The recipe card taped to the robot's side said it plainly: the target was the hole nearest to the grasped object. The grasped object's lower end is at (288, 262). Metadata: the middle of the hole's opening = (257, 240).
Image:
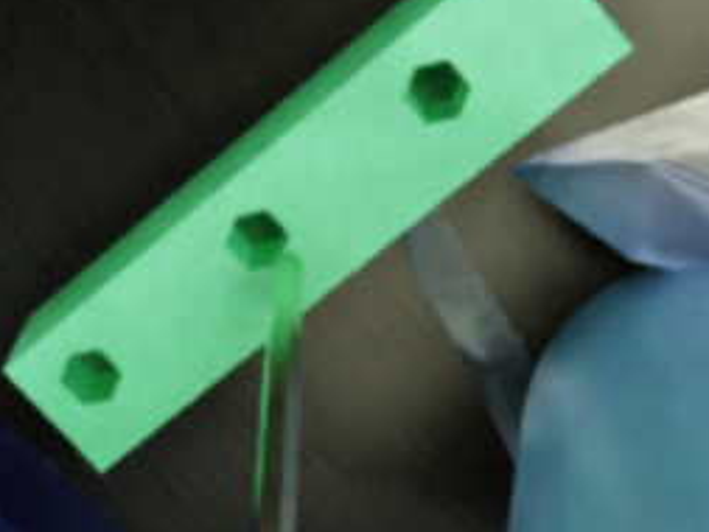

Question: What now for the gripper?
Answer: Swing the grasped object's rear end 5° nearer to the camera, pivoting on its leading end. Shift the grasped object 4.7 mm to the left and 1.8 mm nearer to the camera. Then push it straight in.
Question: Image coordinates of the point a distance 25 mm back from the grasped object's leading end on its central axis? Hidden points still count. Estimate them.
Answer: (277, 335)
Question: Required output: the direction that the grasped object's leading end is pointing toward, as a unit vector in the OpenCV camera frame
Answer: [0.09, -0.42, 0.90]
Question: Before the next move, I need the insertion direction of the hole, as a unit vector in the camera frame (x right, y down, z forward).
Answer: [0.06, -0.35, 0.93]
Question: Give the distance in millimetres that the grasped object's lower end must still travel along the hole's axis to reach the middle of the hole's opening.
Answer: 3.1 mm
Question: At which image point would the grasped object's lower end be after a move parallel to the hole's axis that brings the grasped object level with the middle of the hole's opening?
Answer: (288, 256)
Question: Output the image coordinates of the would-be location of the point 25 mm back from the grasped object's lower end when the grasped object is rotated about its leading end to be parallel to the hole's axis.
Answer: (283, 320)
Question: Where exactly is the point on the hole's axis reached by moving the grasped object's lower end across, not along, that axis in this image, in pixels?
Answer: (256, 246)
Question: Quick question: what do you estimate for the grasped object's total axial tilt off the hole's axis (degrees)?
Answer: 5°
